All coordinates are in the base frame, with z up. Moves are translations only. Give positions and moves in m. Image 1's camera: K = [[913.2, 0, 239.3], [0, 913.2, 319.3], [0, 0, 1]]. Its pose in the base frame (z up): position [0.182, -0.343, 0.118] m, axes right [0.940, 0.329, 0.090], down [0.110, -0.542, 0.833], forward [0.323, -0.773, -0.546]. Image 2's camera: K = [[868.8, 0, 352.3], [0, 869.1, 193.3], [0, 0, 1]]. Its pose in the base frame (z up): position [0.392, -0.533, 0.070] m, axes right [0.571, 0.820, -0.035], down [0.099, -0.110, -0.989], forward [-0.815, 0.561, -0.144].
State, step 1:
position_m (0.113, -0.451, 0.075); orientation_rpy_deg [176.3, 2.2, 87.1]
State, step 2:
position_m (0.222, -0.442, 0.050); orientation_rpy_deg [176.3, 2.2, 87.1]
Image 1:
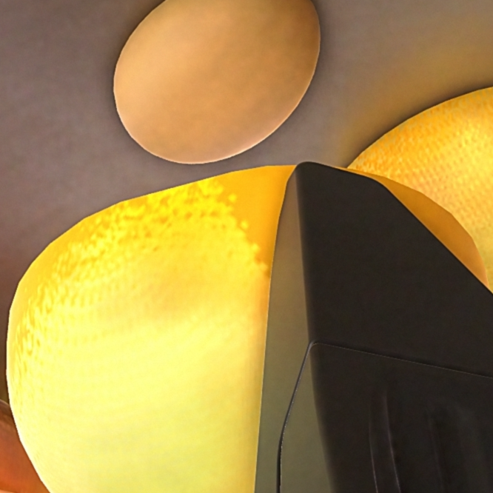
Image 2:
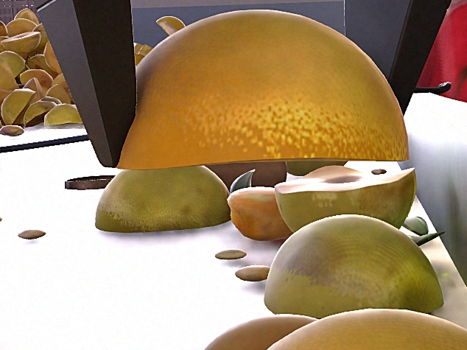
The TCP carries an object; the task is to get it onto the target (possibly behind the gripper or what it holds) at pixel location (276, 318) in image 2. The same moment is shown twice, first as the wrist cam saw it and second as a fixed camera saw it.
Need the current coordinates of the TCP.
(0.222, -0.442, 0.050)
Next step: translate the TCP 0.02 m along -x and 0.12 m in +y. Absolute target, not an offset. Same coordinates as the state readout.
(0.202, -0.322, 0.050)
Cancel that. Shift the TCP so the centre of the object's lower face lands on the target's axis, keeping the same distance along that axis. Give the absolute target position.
(0.220, -0.438, 0.050)
